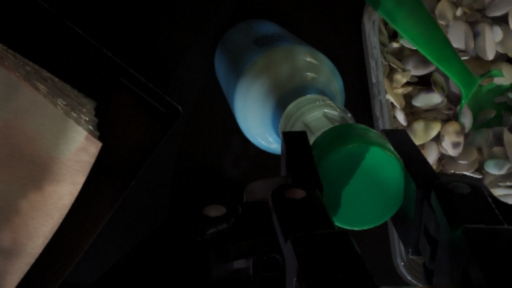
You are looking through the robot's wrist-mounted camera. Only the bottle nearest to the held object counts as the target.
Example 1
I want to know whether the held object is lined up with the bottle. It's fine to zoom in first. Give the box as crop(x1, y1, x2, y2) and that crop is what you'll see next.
crop(270, 80, 430, 240)
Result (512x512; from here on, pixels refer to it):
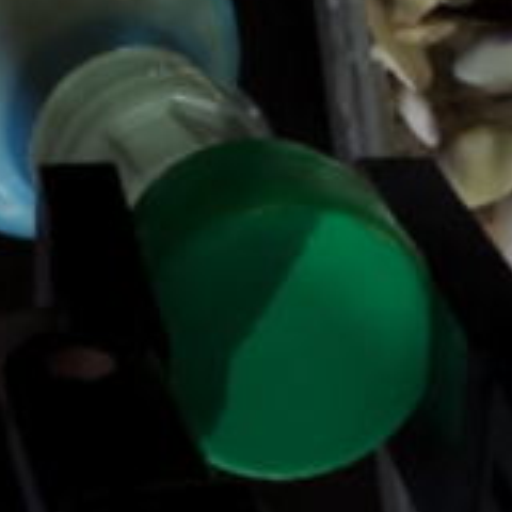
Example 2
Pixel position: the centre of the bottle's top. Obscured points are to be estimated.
(210, 240)
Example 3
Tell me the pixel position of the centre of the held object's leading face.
(248, 270)
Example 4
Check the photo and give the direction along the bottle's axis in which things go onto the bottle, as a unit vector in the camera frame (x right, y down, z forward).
[-0.16, -0.32, 0.93]
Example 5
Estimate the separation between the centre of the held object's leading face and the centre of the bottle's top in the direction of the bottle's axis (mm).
12.6 mm
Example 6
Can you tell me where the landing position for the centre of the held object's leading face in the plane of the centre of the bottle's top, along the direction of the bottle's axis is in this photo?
(208, 223)
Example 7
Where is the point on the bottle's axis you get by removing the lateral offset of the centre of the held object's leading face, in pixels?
(250, 288)
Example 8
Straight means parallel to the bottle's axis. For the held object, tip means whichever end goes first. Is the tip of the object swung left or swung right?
It's swung right.
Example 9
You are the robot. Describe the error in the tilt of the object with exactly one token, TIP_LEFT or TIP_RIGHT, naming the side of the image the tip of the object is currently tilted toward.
TIP_RIGHT
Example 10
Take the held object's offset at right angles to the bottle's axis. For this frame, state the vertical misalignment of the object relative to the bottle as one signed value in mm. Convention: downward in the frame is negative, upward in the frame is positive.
+1.8 mm
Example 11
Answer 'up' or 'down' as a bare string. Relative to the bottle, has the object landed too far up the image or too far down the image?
up
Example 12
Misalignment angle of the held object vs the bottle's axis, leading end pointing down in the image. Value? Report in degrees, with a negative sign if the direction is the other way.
+2
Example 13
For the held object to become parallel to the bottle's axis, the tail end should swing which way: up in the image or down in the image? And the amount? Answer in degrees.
Down, 2 deg
